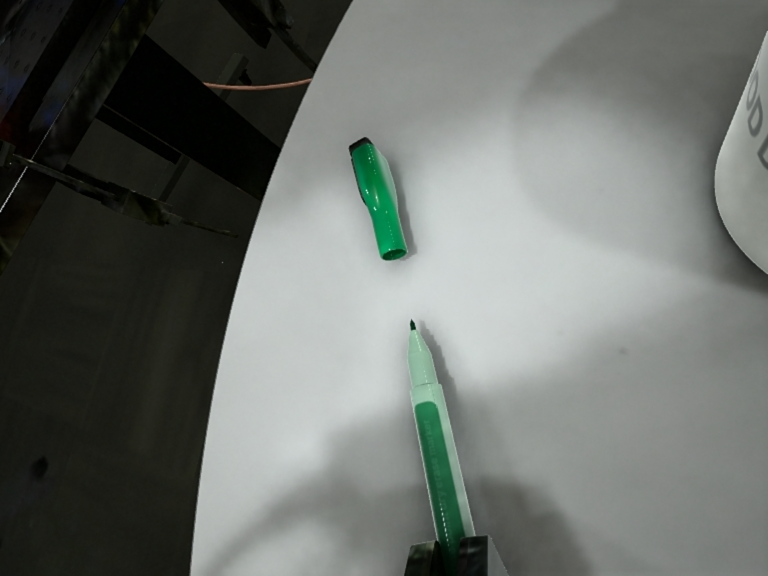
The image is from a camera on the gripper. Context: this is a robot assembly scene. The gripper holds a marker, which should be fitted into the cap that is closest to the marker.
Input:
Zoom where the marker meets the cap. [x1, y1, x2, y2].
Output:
[300, 200, 500, 400]
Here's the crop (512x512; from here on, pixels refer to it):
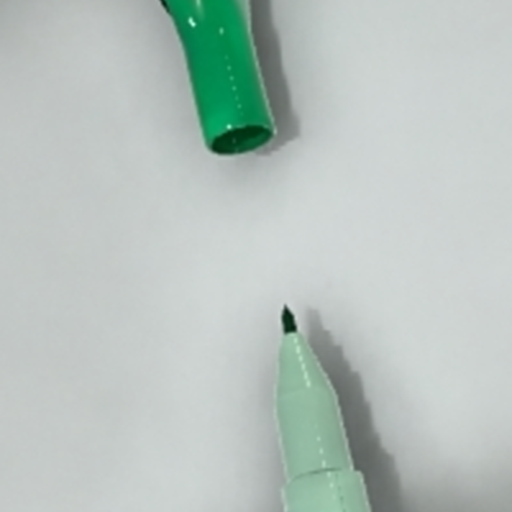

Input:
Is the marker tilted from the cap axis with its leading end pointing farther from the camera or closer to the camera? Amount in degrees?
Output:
farther, 11°

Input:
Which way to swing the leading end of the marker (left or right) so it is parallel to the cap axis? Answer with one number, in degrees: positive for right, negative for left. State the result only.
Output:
-3

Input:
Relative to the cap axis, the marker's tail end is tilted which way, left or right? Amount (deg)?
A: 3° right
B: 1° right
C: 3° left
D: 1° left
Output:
C

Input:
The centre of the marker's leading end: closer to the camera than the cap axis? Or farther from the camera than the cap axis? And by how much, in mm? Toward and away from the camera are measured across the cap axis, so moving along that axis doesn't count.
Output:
farther, 0.7 mm

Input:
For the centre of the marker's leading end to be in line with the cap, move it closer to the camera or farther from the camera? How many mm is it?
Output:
closer, 0.7 mm

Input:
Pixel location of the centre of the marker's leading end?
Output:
[284, 303]

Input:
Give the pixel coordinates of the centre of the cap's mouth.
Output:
[240, 140]

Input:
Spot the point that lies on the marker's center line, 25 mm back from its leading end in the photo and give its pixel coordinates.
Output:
[321, 482]

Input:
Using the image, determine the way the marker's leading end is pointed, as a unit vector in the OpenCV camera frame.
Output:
[-0.15, -0.86, 0.49]

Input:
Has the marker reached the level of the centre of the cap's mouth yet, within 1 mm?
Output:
no

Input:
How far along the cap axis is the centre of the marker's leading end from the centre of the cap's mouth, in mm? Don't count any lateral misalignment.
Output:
24.9 mm

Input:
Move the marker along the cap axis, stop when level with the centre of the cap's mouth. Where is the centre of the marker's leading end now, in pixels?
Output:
[242, 142]
